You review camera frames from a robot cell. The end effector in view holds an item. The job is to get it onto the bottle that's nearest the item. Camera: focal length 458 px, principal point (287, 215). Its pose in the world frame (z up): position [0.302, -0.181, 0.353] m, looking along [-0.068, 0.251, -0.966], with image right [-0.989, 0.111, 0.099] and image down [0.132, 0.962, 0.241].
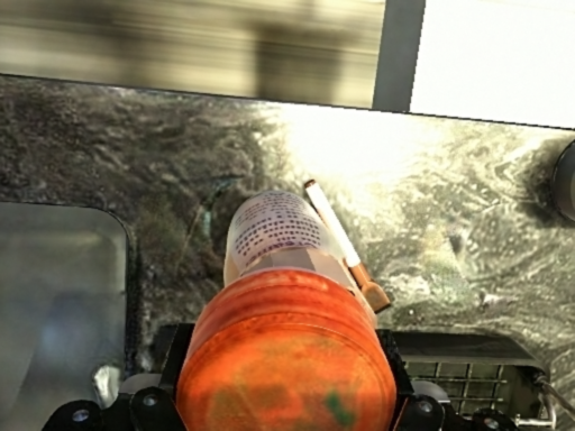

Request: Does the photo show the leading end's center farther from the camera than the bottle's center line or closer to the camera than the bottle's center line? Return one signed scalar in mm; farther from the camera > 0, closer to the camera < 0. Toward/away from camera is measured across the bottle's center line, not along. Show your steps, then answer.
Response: Leading end at (283, 339), bottle at (305, 346)
Gap along the axis ≈ 7.0 mm
Pushed straight on, it lands at (281, 330)
Its miss has a component of 20.8 px closer to the camera
Scale that way ≈ 2.15 px/mm
Offset = 20.8 / 2.15 = 9.7 mm
=> -9.7

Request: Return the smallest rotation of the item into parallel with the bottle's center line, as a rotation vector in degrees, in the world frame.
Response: [7, -4, 0]

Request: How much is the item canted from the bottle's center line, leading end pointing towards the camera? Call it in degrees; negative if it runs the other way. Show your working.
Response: If it were straight, the item would be seen about 30° from end-on
It's seen about 37° from end-on
Its rear end leans 37 - 30 = 7° farther from the camera, so its leading end points closer to the camera
=> 7

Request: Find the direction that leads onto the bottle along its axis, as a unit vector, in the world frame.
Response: [0.00, 0.00, -1.00]

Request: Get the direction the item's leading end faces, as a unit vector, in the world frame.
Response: [-0.08, -0.13, -0.99]

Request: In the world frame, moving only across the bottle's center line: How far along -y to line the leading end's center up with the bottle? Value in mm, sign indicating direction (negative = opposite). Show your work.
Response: Move right ≈ 8.1 mm, along [-1.00, -0.09, 0.00]
Move farther from the camera ≈ 9.7 mm, along [-0.09, 1.00, 0.00]
y: 8.1 × -0.09 + 9.7 × 1.0 = 9.0 mm
=> -9.0

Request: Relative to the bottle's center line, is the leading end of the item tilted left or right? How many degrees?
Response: 5 deg right

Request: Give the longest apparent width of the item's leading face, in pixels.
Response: 165

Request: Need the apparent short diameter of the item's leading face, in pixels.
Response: 138

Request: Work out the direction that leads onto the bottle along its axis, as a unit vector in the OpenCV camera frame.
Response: [-0.10, -0.24, 0.97]

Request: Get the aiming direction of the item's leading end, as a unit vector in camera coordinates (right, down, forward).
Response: [-0.03, -0.37, 0.93]

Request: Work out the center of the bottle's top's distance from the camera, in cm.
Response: 20.1 cm

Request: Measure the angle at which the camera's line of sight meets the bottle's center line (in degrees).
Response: 31

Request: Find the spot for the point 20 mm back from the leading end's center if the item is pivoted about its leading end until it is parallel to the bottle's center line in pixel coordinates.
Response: (288, 367)

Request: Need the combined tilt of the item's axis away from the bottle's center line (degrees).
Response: 9
